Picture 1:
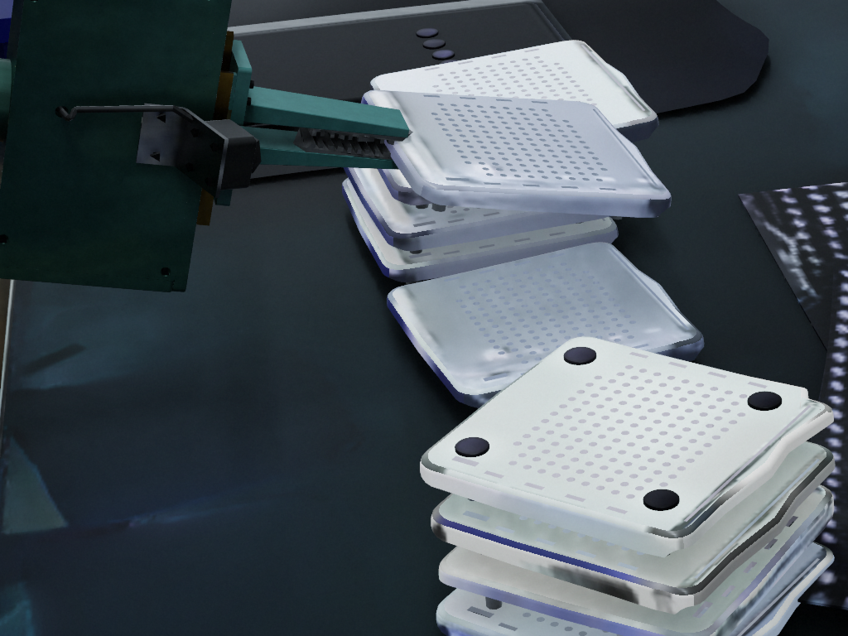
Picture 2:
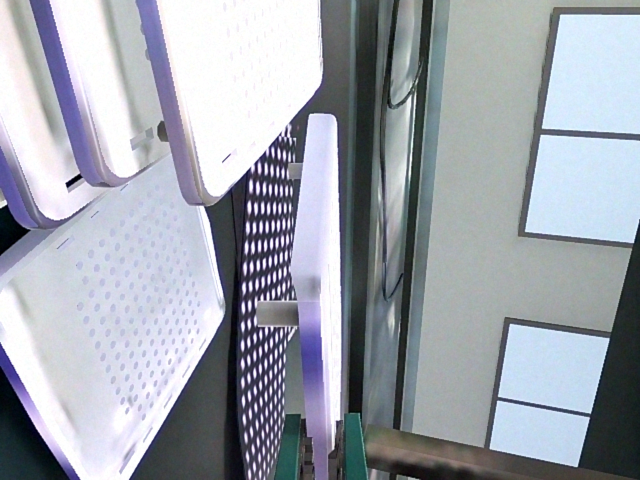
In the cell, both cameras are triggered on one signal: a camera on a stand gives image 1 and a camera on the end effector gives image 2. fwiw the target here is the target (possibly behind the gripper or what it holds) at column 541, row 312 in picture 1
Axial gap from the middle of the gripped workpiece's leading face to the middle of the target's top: 65 mm
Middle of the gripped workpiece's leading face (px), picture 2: [285, 324]
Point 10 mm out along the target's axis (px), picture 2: [170, 311]
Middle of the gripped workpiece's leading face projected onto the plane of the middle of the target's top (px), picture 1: [512, 304]
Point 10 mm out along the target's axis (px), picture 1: [540, 293]
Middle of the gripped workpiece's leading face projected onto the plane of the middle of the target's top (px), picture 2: [126, 298]
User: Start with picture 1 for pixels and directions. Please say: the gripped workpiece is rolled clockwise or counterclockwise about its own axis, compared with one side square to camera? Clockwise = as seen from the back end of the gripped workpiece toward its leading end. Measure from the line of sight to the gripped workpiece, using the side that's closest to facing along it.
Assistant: Counterclockwise
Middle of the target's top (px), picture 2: [148, 308]
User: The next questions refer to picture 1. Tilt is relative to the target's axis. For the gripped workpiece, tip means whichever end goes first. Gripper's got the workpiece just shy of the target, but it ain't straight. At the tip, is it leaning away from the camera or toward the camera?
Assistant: Toward
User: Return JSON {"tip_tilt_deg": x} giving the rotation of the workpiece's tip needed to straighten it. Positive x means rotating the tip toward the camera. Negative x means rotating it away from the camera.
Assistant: {"tip_tilt_deg": -3}
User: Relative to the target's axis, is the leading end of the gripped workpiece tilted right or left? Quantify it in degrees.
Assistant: 14 deg left
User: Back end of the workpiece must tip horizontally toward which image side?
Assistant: Left
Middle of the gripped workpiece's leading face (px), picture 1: [502, 177]
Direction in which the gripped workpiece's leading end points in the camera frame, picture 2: [-1.00, 0.01, 0.06]
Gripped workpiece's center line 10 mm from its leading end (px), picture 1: [506, 157]
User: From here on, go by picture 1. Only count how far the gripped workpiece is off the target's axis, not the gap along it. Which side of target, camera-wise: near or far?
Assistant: Far.
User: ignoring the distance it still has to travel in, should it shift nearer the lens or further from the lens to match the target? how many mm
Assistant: nearer the lens, 10 mm
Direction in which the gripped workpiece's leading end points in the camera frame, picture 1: [-0.16, 0.90, 0.41]
